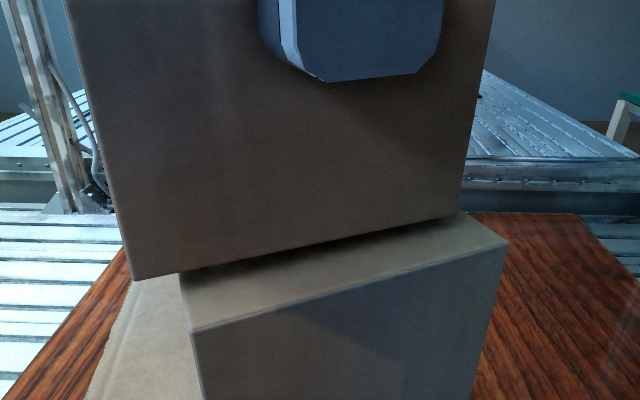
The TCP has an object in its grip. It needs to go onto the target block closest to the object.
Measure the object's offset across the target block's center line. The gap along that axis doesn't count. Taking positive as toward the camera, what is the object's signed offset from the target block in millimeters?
-6.6 mm
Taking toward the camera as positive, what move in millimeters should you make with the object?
6.6 mm
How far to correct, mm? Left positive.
-8.8 mm
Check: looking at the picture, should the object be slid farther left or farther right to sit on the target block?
Farther right
